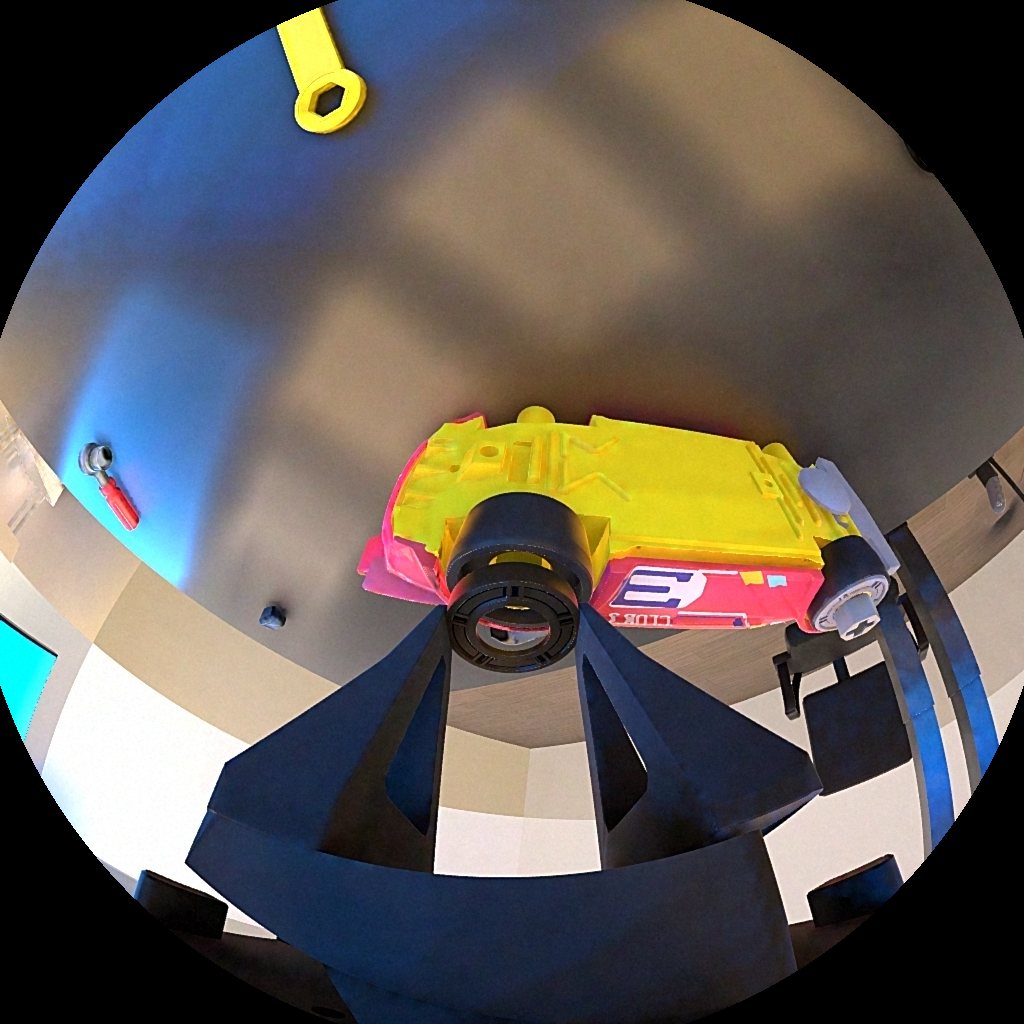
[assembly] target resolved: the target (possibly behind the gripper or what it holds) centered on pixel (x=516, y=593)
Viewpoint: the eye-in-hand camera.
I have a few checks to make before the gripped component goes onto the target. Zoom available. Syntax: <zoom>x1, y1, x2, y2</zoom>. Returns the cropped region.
<zoom>420, 550, 600, 730</zoom>
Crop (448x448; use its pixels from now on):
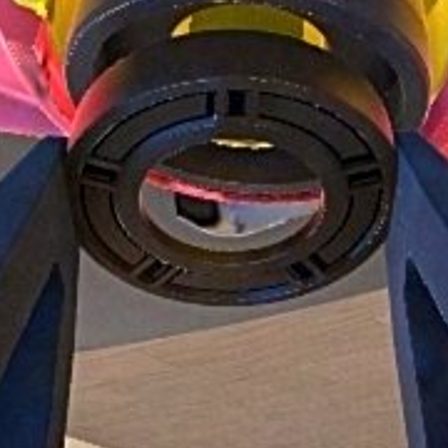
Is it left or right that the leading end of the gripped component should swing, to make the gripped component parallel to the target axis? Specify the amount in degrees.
right, 5.6°
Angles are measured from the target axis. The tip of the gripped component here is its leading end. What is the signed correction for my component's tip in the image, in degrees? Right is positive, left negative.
5.6°
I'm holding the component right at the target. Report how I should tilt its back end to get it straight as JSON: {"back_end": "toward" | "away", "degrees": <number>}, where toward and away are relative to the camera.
{"back_end": "away", "degrees": 14.6}
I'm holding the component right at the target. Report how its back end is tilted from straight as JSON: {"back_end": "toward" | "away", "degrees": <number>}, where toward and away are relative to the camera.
{"back_end": "toward", "degrees": 14.6}
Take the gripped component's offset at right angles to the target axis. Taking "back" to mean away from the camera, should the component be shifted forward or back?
back
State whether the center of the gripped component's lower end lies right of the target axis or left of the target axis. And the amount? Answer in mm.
left, 0.5 mm
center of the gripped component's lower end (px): (230, 155)
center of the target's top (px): (241, 107)
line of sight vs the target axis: 56.0°
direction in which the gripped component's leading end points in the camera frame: [-0.01, -0.49, 0.87]
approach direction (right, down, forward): [0.10, -0.68, 0.72]
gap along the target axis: 8.4 mm
